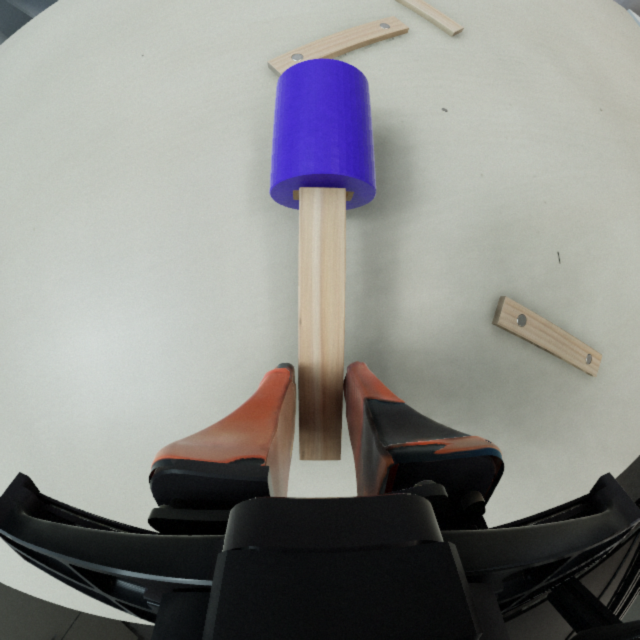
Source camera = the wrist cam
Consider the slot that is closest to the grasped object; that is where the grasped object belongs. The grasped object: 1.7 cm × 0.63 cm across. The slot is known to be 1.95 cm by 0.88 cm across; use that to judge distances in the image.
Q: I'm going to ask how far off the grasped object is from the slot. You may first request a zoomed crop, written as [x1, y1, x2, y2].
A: [220, 110, 460, 350]
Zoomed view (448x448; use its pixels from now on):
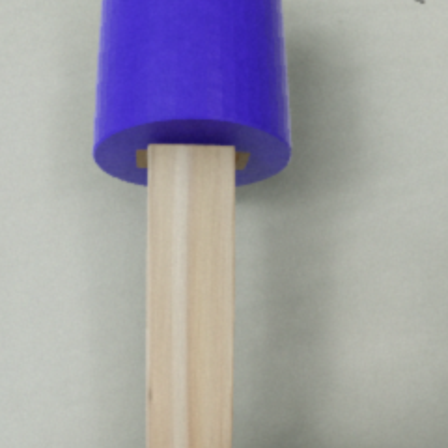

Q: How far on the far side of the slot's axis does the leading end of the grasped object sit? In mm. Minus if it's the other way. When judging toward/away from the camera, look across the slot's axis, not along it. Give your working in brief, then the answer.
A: Leading end at [191, 147], slot at [192, 159]
Gap along the axis ≈ 0.5 mm
Pushed straight in, it lands at [191, 145]
Its miss has a component of 14.2 px to the near side
Scale that way ≈ 1.78 px/mm
Offset = 14.2 / 1.78 = 8.0 mm
Answer: -8.0

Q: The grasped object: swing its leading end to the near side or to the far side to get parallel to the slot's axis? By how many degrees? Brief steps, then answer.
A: If it were straight, the grasped object would be seen about 67° from end-on
It's seen about 73° from end-on
Its back end leans 73 - 67 = 6° to the far side, so its leading end points to the near side
Answer: far side, 6 deg

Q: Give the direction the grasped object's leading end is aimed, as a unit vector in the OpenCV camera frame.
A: [0.01, -0.99, -0.12]

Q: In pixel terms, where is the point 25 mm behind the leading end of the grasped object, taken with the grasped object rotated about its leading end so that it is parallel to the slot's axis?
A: [191, 267]
